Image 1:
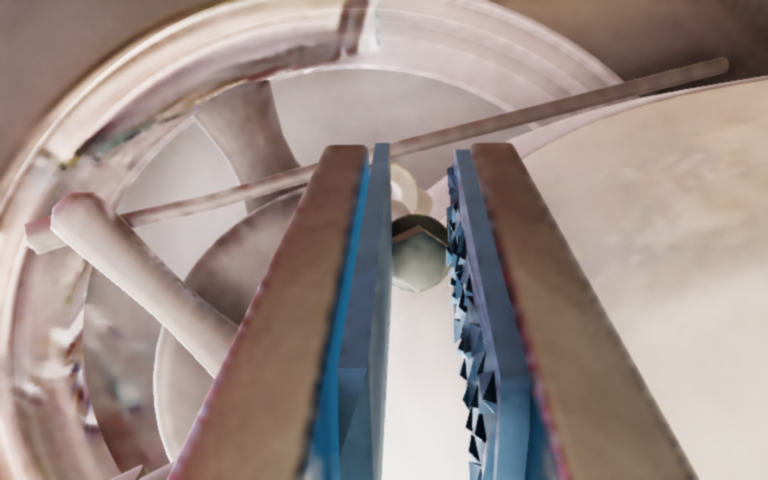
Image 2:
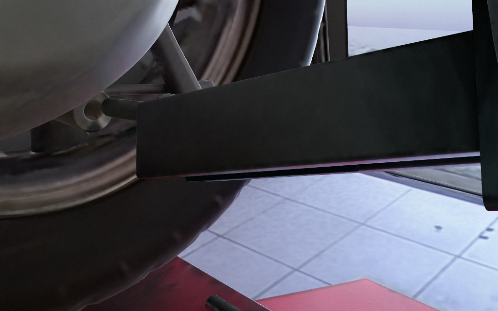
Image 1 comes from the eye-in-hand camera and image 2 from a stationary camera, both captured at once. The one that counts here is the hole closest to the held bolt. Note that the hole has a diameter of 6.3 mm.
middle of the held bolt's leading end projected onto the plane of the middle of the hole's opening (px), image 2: (92, 102)

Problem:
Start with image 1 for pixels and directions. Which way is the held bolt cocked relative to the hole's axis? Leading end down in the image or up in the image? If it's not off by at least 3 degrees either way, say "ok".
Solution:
up

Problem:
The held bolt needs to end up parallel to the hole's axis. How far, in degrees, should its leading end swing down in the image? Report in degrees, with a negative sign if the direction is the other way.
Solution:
4
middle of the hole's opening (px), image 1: (384, 196)
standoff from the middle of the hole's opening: 1.11 cm
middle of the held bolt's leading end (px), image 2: (108, 107)
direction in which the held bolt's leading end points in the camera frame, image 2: [-0.67, -0.13, 0.73]
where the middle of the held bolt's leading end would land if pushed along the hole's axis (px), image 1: (390, 209)
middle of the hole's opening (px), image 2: (93, 110)
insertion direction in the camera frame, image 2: [-0.68, -0.21, 0.71]
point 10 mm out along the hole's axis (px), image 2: (108, 115)
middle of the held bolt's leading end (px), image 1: (393, 214)
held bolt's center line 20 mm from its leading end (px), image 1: (404, 234)

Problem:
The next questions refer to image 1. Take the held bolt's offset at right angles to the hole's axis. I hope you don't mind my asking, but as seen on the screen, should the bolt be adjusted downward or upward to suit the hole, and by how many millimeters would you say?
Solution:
Upward, 2.8 mm

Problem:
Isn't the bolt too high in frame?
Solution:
No

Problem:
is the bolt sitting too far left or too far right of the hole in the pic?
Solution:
too far right

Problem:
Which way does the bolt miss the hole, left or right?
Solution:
right

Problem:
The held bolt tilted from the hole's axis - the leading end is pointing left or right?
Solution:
left
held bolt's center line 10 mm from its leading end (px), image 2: (124, 109)
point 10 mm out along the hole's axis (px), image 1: (387, 199)
